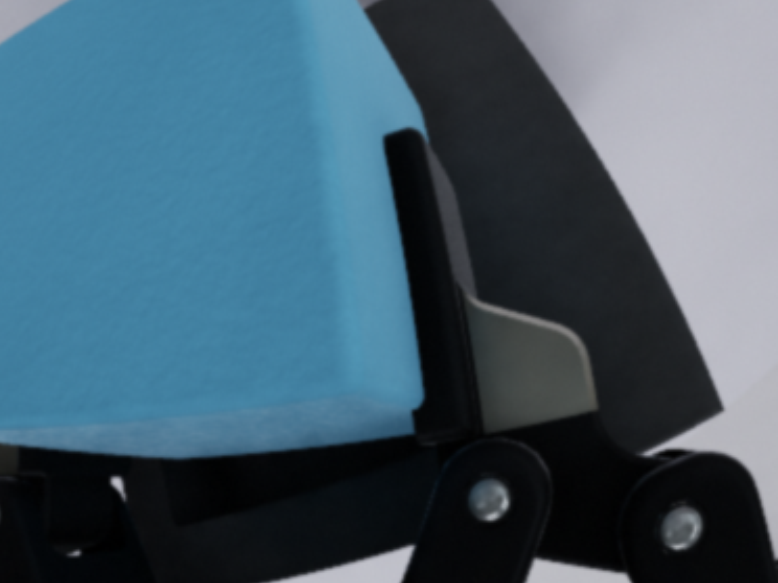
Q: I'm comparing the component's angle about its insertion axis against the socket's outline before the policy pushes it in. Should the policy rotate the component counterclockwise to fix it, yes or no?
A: Yes.
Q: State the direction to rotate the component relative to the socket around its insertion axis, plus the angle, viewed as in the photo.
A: counterclockwise, 12°
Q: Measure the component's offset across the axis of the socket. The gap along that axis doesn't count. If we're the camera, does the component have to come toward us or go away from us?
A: away from us
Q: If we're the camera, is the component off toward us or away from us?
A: toward us
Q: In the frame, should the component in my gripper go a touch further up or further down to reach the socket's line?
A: down
